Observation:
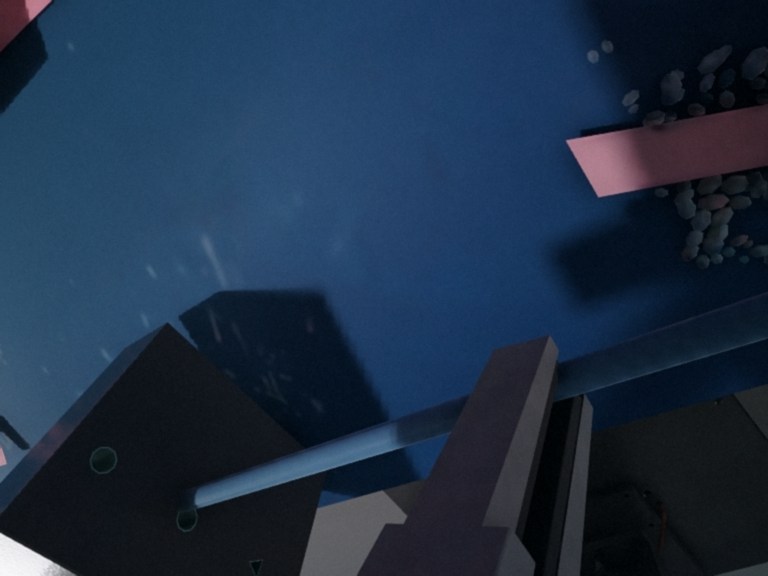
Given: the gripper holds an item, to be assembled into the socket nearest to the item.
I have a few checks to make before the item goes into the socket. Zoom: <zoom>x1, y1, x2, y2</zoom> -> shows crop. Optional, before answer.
<zoom>120, 440, 250, 570</zoom>
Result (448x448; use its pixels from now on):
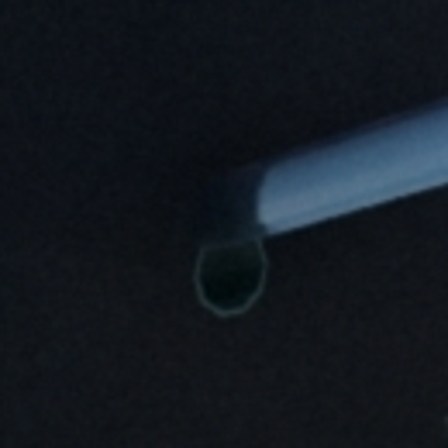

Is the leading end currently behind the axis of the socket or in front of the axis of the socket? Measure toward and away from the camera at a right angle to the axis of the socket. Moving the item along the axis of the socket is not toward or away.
in front

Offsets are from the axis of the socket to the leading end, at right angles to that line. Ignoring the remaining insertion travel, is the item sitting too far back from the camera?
No.

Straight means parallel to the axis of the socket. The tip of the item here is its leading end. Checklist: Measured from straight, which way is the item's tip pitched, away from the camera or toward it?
The tip is pitched 5° away from the camera.

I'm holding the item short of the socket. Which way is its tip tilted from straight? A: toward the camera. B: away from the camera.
B

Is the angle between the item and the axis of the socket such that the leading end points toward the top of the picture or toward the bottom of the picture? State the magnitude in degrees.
up, 1°

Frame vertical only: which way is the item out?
Toward the top

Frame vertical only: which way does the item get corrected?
Toward the bottom

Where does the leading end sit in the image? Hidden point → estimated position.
(218, 212)

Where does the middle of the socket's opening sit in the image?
(231, 270)

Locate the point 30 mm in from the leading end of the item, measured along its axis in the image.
(398, 155)

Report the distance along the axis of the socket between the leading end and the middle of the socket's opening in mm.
3 mm

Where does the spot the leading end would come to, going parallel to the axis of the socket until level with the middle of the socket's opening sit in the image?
(201, 218)

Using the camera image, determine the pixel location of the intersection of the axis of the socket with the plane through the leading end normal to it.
(248, 264)
